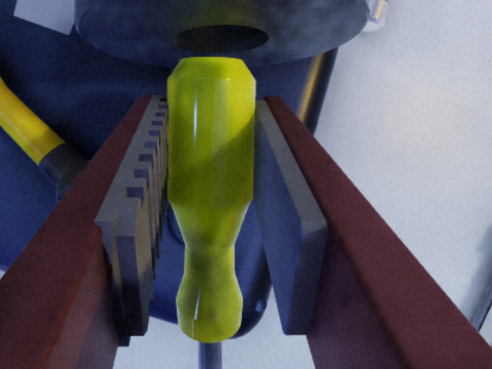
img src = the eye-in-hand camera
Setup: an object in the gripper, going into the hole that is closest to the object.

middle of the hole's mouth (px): (220, 41)
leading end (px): (211, 59)
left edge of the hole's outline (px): (173, 42)
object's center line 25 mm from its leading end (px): (210, 175)
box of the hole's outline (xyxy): [173, 24, 268, 53]
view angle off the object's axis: 84°
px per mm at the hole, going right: 4.5
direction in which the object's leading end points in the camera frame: [0.01, -1.00, -0.05]
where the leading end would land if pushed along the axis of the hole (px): (211, 38)

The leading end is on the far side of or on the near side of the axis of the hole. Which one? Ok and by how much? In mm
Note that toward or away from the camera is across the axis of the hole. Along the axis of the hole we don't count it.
1.8 mm to the near side

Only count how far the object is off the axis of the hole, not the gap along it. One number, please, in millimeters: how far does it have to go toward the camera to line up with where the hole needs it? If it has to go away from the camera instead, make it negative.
-1.8 mm

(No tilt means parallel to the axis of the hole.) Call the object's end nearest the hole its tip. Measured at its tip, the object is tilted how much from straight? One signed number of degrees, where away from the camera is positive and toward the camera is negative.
-7°

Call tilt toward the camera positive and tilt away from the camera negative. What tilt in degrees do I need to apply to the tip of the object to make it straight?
-7°

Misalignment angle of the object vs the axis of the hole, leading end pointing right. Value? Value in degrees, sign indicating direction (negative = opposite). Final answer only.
1
